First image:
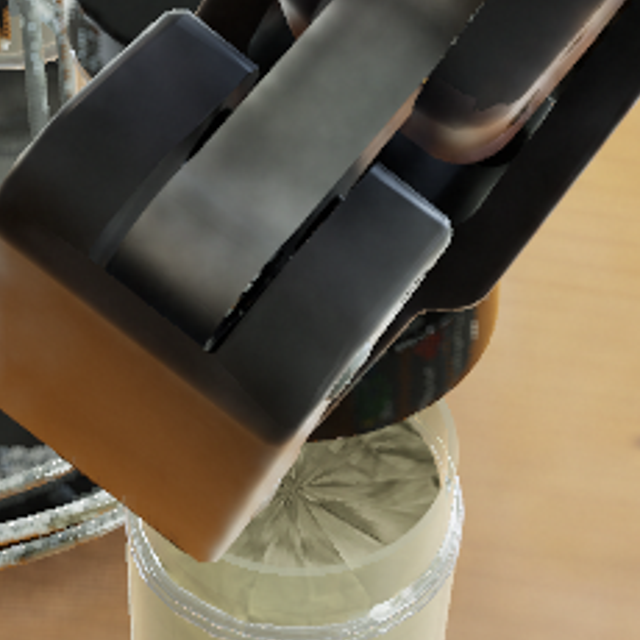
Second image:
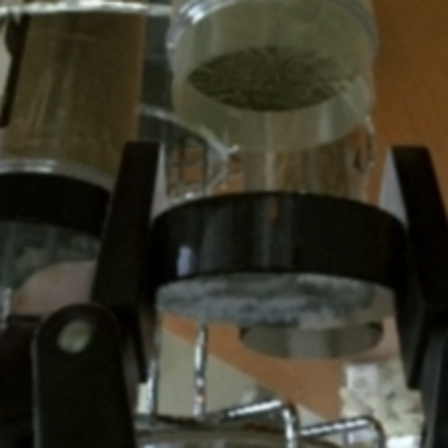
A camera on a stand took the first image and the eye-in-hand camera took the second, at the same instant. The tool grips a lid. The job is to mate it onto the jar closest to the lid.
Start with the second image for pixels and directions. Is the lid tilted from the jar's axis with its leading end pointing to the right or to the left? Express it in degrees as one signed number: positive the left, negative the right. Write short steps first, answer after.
Leading end at (276, 234)
10 mm back along its center line: (276, 291)
If it were straight, that would be at (277, 289)
The difference has a component of 1.3 px to the left
At about 5.87 px/mm, that's 1.3 / 5.87 = 0.2 mm
Its rear end leans asin(0.2 / 10) = 1° that way, so its leading end points to the right
Answer: -1
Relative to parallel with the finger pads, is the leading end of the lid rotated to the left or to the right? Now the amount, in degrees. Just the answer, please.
0°
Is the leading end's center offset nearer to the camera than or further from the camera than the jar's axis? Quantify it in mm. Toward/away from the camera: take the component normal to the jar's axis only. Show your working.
The second image: leading end at (276, 234), jar at (272, 103)
The first image: leading end at (303, 297), jar at (297, 442)
Let g be the gap along the axis, d the offset away from the second image's camera, and s the offset to the right in the second image
s ≈ 0.2 mm
In the second image it looks 23.2 mm out along the axis: 0.84 g + 0.54 d = 23.2
In the first image it looks -0.2 mm across the axis (right is positive): -0.89 d - 0.46 s = -0.2
Solving: g = 27.5 mm, d = 0.1 mm
Answer: further, 0.1 mm
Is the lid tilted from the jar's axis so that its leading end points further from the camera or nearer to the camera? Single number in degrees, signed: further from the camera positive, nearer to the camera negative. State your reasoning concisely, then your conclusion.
If it were straight, the lid would be seen about 67° from end-on
It's seen about 73° from end-on
Its rear end leans 73 - 67 = 6° further from the camera, so its leading end points nearer to the camera
Answer: -6
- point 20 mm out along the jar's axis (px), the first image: (302, 339)
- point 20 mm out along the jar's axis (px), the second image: (274, 195)
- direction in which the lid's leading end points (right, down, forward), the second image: [0.03, -0.87, 0.49]
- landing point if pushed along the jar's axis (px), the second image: (273, 103)
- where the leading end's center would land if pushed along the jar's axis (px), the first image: (296, 443)
